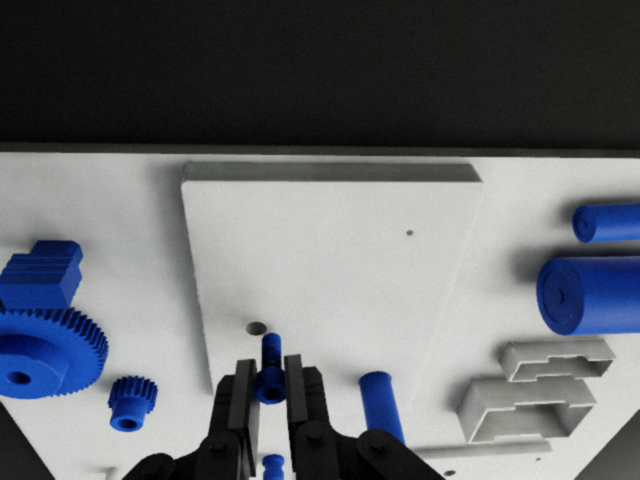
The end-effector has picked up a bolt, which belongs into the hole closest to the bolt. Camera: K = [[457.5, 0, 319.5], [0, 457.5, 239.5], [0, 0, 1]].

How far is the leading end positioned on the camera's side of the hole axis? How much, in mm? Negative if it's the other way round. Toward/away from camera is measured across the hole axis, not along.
-1.8
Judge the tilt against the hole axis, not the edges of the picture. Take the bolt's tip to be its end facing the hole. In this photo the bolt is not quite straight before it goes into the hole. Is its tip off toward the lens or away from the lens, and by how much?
Away from the lens, 5°
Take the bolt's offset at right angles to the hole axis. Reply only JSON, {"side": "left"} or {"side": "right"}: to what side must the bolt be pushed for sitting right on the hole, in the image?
{"side": "left"}
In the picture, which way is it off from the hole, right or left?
right
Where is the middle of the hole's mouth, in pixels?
(256,329)
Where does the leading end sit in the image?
(271,339)
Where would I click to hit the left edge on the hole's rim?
(245,329)
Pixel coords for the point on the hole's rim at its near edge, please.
(256,322)
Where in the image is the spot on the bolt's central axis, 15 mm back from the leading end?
(271,366)
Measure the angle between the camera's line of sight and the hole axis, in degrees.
50 deg
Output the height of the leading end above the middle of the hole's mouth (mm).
4.3 mm
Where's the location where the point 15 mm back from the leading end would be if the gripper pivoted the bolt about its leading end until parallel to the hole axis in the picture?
(271,369)
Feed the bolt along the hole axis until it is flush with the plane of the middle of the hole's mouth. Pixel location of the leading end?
(271,331)
